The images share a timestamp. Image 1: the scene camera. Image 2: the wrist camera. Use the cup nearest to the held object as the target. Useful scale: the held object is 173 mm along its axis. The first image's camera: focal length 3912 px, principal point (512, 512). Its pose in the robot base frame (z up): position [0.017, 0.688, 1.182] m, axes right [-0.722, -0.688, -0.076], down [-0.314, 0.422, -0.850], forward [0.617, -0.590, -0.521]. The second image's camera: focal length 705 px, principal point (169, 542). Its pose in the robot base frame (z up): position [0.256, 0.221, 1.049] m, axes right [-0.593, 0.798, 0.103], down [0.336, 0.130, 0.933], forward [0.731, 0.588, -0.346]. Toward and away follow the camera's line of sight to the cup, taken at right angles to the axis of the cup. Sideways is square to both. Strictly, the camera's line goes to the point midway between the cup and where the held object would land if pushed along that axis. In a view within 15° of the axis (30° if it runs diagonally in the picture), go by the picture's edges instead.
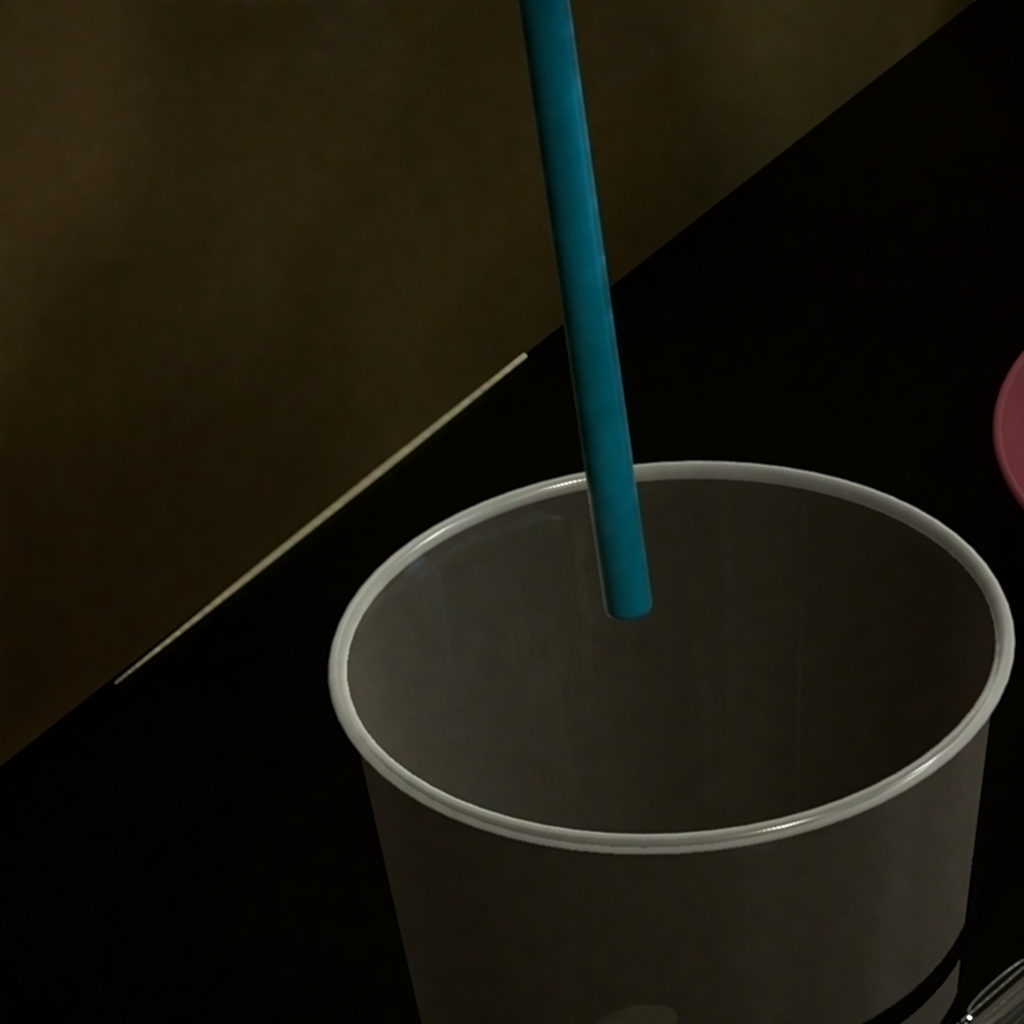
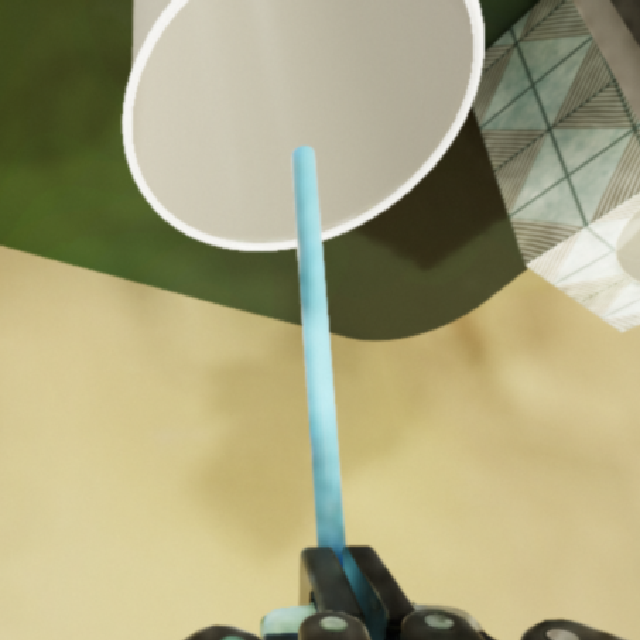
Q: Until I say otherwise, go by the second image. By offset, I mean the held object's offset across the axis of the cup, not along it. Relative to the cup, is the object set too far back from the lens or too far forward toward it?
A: Too far back from the lens, 5.5 mm.
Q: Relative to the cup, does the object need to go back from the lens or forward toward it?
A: Forward toward the lens, 5.5 mm.
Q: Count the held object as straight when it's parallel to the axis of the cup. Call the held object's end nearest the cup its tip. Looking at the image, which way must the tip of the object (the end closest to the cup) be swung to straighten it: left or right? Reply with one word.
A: left
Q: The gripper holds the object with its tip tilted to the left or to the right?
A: The tip is tilted to the right.
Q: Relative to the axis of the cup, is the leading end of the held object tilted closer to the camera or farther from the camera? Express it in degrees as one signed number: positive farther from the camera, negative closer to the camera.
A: -2
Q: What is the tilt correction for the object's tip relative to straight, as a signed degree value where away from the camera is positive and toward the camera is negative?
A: +2°
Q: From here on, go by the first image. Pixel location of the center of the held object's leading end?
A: (629, 612)
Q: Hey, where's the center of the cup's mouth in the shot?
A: (669, 636)
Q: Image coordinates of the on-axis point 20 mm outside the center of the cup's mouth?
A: (661, 517)
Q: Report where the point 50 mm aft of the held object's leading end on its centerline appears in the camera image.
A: (583, 289)
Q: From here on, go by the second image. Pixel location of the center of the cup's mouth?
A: (298, 123)
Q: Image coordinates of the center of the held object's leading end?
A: (302, 153)
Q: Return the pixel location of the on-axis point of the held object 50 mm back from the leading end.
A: (313, 305)
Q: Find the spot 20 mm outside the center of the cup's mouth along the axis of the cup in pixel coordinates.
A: (310, 177)
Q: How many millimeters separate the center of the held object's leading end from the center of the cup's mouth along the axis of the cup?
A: 4.9 mm
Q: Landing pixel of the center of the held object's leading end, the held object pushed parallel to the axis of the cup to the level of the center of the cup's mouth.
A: (299, 140)
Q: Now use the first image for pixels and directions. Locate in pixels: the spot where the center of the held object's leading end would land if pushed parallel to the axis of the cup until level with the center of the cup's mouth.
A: (631, 641)
